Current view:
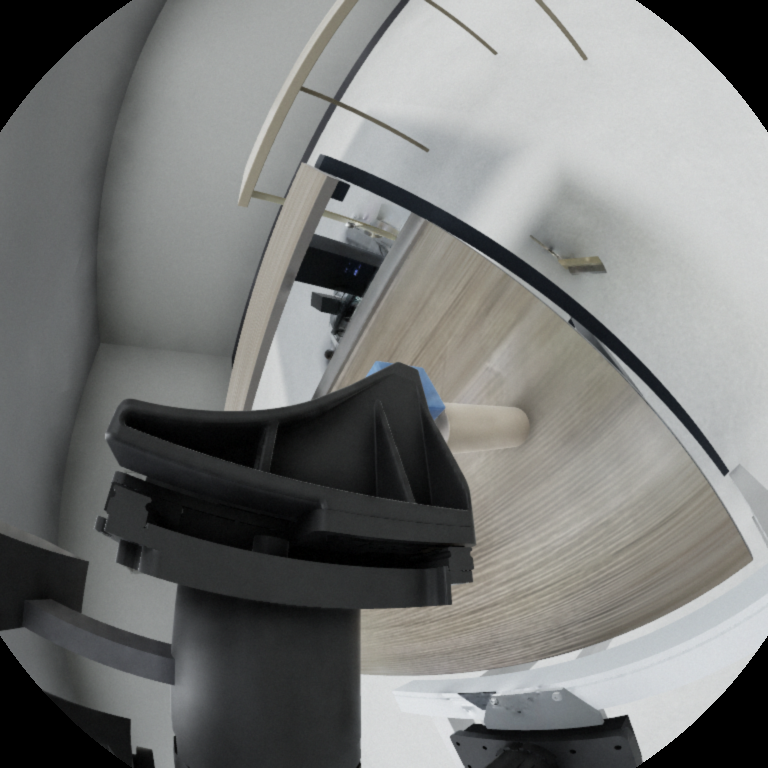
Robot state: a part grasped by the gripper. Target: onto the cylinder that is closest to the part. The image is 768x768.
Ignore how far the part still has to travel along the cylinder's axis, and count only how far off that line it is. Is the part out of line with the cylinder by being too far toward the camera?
Yes
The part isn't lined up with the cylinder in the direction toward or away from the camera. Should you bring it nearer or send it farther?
Farther
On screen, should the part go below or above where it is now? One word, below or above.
below
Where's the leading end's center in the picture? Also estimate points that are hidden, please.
[418, 405]
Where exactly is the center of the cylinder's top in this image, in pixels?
[429, 428]
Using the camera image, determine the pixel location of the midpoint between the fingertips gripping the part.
[387, 386]
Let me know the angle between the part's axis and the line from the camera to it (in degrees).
49°
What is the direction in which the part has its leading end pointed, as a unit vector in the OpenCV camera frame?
[0.82, 0.08, 0.57]
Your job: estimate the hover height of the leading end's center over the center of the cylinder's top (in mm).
11 mm
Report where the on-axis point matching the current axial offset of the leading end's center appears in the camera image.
[413, 429]
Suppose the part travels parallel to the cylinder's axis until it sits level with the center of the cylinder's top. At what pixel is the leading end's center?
[434, 406]
